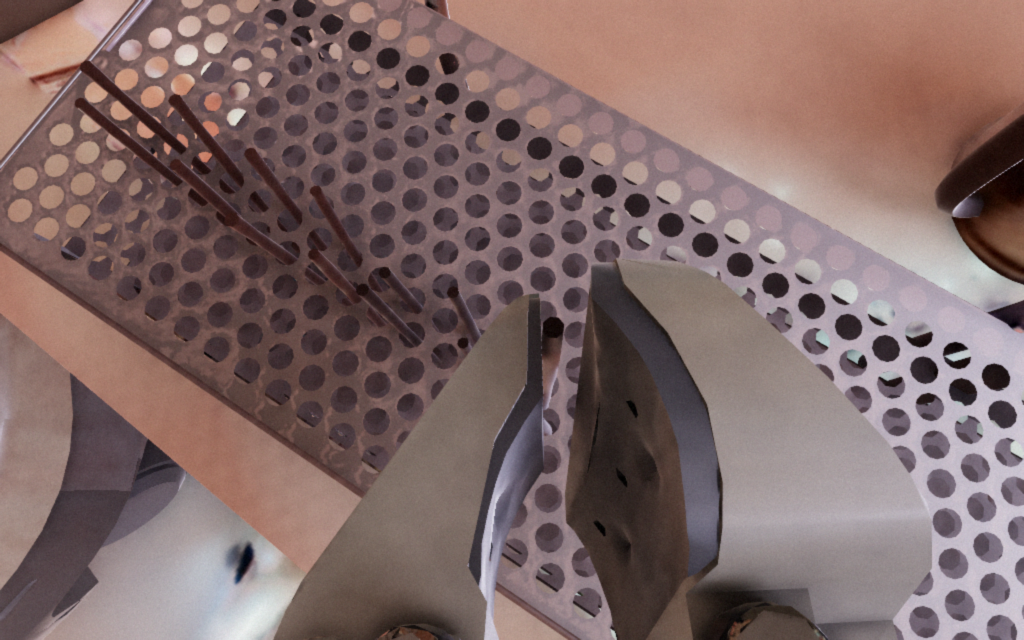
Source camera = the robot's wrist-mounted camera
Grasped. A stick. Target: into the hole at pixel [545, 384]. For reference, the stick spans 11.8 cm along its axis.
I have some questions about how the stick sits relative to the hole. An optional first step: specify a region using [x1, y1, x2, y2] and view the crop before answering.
[460, 310, 590, 440]
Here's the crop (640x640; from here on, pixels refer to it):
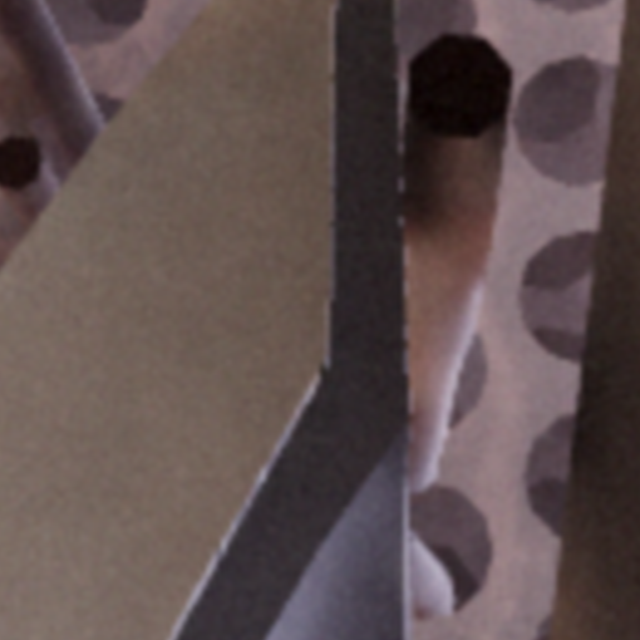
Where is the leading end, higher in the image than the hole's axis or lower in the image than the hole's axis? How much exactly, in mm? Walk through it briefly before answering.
Leading end at (409, 466), hole at (420, 369)
Gap along the axis ≈ 4.3 mm
Pushed straight in, it lands at (409, 473)
Its miss has a component of 104.8 px down in the image
Scale that way ≈ 16.75 px/mm
Offset = 104.8 / 16.75 = 6.3 mm
So: Lower, 6.3 mm
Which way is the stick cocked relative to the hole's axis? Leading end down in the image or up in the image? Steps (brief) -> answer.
Leading end at (409, 466)
50 mm back along its center line: (422, 376)
If it were straight, that would be at (416, 344)
The difference has a component of 31.4 px down in the image
At about 22.6 px/mm, that's 31.4 / 22.6 = 1.4 mm
Its tail end leans asin(1.4 / 50) = 2° that way, so its leading end points up in the image
So: Up
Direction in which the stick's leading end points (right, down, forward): [0.03, 0.20, 0.98]
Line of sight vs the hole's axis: 8°
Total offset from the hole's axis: 6.3 mm
